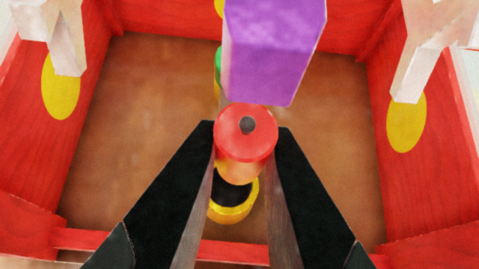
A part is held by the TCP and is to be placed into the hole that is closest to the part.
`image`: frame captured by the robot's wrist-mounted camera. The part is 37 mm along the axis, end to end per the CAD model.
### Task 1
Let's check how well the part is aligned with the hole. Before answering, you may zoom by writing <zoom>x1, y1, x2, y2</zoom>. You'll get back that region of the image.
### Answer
<zoom>110, 30, 320, 240</zoom>
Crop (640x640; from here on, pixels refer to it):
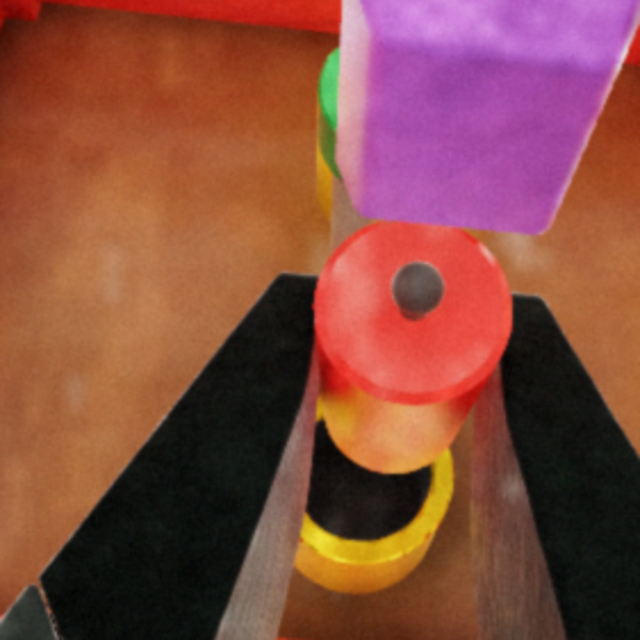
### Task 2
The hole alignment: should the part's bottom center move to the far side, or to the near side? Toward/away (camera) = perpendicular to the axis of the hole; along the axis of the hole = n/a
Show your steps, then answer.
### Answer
Bottom at (392, 405), hole at (362, 470)
Gap along the axis ≈ 10.6 mm
Pushed straight in, it lands at (385, 438)
Its miss has a component of 36.2 px to the far side
Scale that way ≈ 8.79 px/mm
Offset = 36.2 / 8.79 = 4.1 mm
Answer: near side
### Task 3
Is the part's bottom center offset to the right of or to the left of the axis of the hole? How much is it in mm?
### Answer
1.9 mm right
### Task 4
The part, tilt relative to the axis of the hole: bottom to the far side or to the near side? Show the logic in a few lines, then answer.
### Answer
If it were straight, the part would be seen about 21° from end-on
It's seen about 13° from end-on
Its upper end leans 21 - 13 = 8° to the near side, so its bottom points to the far side
Answer: far side
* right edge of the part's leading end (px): (461, 417)
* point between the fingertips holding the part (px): (403, 326)
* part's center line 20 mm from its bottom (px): (404, 351)
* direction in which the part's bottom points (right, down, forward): [-0.05, 0.30, 0.95]
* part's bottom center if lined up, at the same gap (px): (367, 440)
